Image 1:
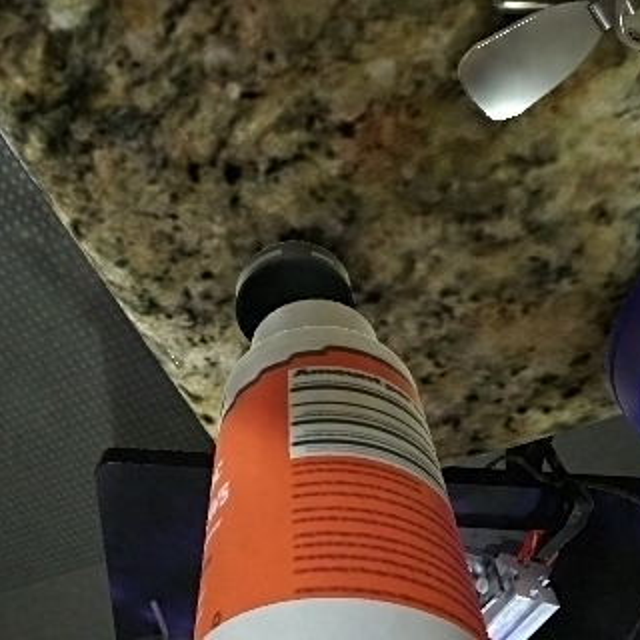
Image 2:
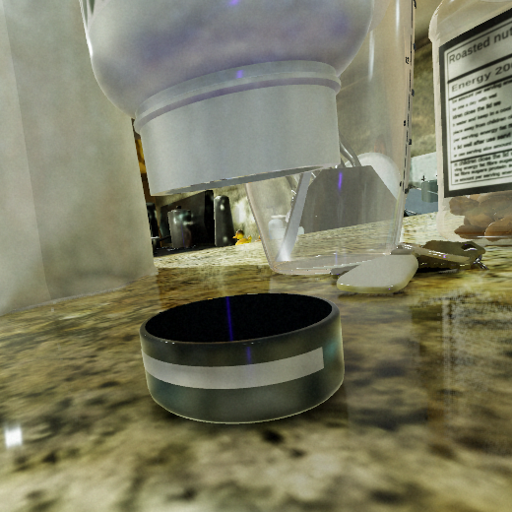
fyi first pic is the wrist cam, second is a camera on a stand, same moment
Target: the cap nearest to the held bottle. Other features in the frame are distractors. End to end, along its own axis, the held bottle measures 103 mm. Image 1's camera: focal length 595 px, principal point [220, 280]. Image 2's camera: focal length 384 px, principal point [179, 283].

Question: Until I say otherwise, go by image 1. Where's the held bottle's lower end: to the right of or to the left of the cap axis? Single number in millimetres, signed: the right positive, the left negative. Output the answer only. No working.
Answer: 4.7

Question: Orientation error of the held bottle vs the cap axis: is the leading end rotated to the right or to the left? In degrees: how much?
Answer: Right, 1.4 degrees

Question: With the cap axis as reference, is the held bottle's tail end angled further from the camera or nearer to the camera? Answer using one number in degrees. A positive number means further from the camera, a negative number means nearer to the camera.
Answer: 2.8

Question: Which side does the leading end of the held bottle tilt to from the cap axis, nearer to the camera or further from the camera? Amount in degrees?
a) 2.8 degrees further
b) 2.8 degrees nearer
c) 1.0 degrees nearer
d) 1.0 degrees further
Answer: b

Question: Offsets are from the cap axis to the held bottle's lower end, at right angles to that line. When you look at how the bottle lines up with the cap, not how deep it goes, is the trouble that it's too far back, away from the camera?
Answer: No

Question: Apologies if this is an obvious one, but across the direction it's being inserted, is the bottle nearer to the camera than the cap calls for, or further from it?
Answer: nearer
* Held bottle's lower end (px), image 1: [313, 351]
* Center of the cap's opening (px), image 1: [294, 310]
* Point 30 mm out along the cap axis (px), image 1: [298, 365]
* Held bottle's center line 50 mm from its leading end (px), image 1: [324, 492]
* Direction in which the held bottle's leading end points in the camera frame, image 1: [0.08, -0.52, 0.85]
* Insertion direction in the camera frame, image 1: [0.07, -0.48, 0.87]
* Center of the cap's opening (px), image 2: [234, 313]
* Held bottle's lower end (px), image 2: [241, 181]
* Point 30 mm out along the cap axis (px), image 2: [217, 163]
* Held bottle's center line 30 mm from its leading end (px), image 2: [221, 16]
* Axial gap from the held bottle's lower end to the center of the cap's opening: 26.2 mm
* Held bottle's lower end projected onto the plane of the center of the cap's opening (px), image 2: [255, 308]
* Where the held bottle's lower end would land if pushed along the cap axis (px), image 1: [308, 305]
